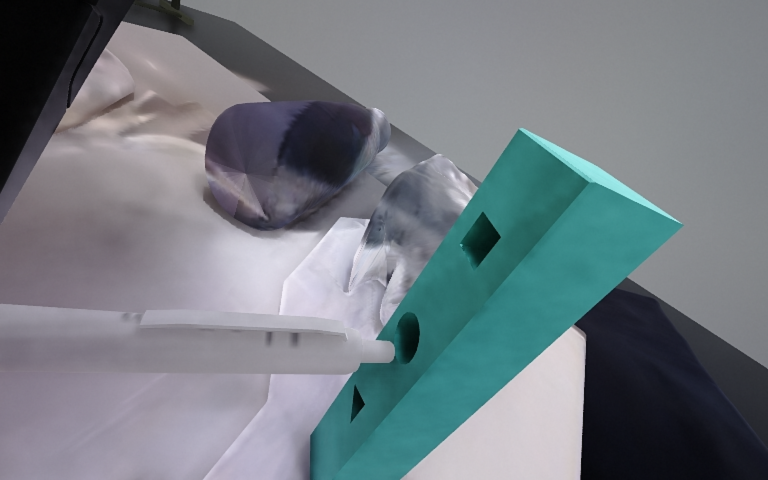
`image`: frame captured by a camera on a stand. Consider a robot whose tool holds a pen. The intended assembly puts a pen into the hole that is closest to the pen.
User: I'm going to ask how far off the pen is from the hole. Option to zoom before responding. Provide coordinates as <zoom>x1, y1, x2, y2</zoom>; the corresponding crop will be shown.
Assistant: <zoom>250, 240, 490, 480</zoom>
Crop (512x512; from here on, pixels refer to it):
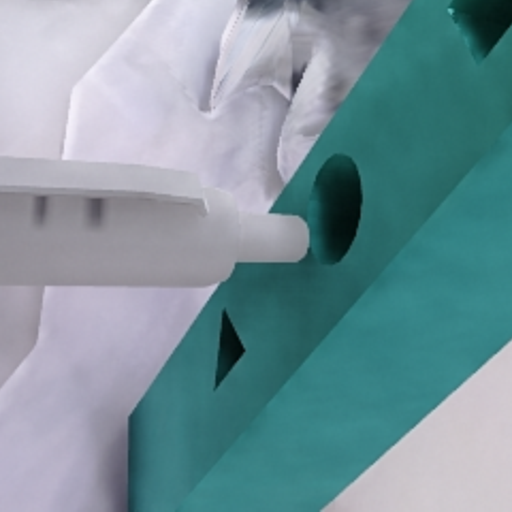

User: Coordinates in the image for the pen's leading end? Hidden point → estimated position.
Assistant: [301, 238]

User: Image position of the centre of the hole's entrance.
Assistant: [332, 207]

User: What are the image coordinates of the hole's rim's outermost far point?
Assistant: [308, 204]

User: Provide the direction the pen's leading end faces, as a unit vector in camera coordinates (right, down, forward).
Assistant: [0.91, 0.16, 0.39]

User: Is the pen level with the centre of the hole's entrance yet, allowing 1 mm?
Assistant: yes

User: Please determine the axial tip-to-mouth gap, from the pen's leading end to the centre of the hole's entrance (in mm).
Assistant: 1 mm

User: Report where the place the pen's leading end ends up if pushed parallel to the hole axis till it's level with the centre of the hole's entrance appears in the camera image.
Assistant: [306, 239]

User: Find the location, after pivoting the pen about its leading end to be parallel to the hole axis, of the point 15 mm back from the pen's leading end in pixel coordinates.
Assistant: [173, 219]

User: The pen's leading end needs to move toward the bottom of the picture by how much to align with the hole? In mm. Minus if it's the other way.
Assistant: -4

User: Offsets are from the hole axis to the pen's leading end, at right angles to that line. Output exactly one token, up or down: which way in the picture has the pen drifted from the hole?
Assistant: down

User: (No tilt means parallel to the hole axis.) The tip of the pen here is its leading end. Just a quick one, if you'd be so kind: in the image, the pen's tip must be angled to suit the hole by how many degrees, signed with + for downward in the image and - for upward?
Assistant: +6°

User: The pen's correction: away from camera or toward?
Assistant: Toward the camera.

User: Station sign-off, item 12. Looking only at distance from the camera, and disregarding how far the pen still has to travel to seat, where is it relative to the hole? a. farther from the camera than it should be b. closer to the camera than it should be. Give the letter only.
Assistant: a
